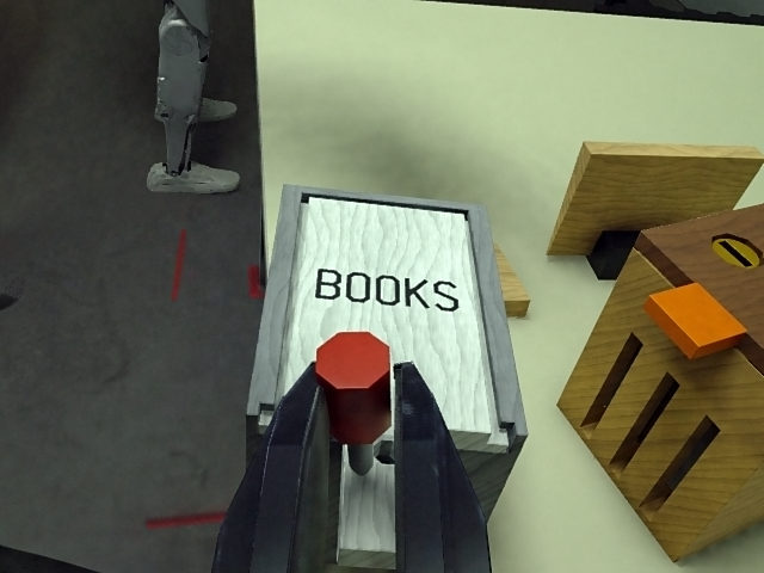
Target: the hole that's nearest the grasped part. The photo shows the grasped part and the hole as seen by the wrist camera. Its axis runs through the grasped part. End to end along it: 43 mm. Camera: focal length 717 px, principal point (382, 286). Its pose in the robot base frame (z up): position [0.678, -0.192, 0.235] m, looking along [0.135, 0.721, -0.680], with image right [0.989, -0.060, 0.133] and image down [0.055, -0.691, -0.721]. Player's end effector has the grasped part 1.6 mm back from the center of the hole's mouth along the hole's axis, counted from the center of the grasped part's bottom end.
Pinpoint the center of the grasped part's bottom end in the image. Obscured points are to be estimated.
(361, 470)
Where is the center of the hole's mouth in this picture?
(388, 449)
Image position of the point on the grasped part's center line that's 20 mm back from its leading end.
(358, 423)
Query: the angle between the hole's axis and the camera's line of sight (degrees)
35
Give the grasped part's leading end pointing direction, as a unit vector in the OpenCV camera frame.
[0.02, 0.71, 0.70]
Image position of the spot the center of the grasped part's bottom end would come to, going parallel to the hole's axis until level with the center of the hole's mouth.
(361, 474)
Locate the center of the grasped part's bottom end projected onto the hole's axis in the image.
(388, 446)
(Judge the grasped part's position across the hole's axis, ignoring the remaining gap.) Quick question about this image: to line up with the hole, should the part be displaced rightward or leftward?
It should be displaced rightward.
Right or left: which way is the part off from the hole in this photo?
It's off to the left.
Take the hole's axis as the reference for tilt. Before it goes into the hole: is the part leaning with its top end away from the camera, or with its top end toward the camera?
toward
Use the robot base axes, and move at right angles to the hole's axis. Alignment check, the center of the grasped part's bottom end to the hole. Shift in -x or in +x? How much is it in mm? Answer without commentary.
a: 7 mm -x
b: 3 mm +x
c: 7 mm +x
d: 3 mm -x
c
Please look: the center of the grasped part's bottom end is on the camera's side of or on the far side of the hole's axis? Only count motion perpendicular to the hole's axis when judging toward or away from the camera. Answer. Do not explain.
Camera's side
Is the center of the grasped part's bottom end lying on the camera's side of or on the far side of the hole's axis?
Camera's side
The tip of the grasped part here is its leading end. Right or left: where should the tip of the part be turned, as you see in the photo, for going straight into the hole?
left
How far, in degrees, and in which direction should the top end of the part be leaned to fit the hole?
8° to the right
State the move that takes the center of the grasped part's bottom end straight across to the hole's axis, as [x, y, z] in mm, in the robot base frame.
[7.1, 7.2, 0.0]
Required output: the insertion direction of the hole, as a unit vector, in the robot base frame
[0.00, 0.00, -1.00]
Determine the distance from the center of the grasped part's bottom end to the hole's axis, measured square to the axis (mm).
10
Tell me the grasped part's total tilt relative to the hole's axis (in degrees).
9
